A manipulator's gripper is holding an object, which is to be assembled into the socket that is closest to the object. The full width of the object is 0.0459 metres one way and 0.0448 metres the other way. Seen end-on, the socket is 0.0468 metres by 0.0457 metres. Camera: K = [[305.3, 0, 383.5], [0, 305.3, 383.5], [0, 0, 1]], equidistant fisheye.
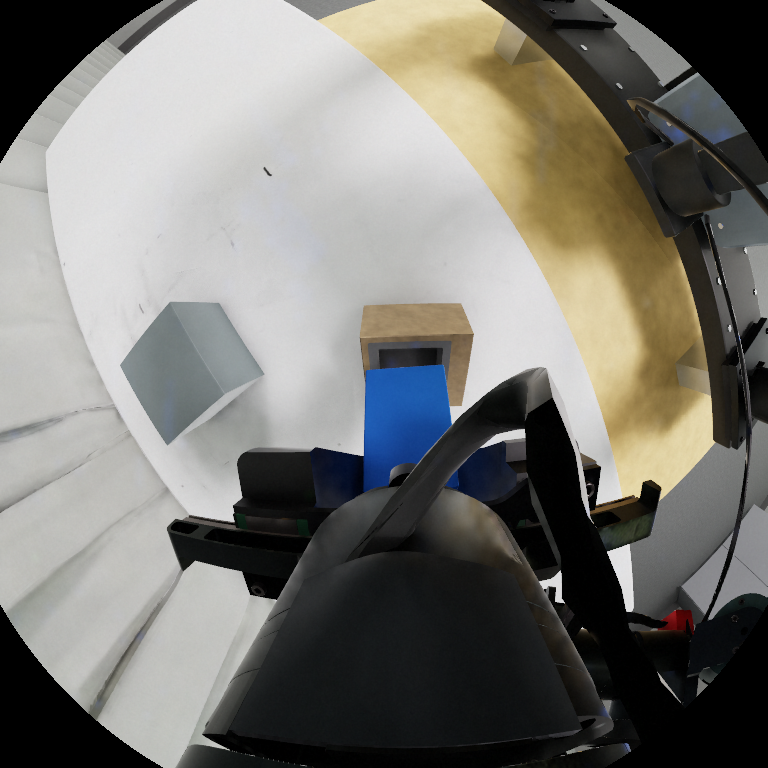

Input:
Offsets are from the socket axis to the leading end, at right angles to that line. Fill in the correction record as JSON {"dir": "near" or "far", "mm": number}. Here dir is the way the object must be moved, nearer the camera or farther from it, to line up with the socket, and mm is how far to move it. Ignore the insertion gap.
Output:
{"dir": "far", "mm": 13.9}

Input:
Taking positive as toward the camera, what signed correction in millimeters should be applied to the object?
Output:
-13.9 mm

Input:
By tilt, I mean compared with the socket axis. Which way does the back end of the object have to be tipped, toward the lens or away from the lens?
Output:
Toward the lens

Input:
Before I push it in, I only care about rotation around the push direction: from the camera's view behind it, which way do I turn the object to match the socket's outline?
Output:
Clockwise

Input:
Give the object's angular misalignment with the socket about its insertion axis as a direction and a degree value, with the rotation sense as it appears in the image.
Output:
anticlockwise 3.6 deg

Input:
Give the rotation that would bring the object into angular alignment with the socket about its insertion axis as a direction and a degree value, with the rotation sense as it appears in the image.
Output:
clockwise 3.6 deg

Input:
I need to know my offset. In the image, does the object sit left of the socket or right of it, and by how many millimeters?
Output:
Left of it, 2.7 mm
